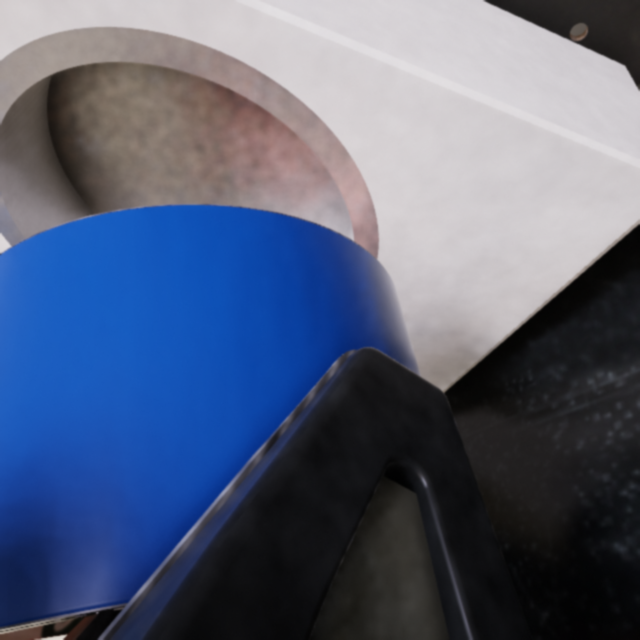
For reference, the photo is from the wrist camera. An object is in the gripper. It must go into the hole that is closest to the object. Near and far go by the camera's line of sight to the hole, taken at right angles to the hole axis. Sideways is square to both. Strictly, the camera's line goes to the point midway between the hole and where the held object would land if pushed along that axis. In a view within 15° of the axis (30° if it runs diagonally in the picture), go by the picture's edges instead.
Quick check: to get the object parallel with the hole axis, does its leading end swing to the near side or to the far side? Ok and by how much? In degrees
1 degree to the far side
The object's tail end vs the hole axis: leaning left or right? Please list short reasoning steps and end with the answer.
Leading end at [201, 343]
30 mm back along its center line: [209, 490]
If it were straight, that would be at [156, 484]
The difference has a component of 52.3 px right
At about 5.72 px/mm, that's 52.3 / 5.72 = 9.1 mm
Its tail end leans asin(9.1 / 30) = 18° that way, so its leading end points left
Answer: right
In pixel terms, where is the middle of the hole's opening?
[181, 239]
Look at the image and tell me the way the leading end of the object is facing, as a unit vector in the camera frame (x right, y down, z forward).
[-0.16, -0.86, 0.49]
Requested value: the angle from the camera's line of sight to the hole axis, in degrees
48
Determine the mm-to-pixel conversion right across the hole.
4.3
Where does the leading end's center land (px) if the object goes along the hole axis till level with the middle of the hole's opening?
[232, 246]
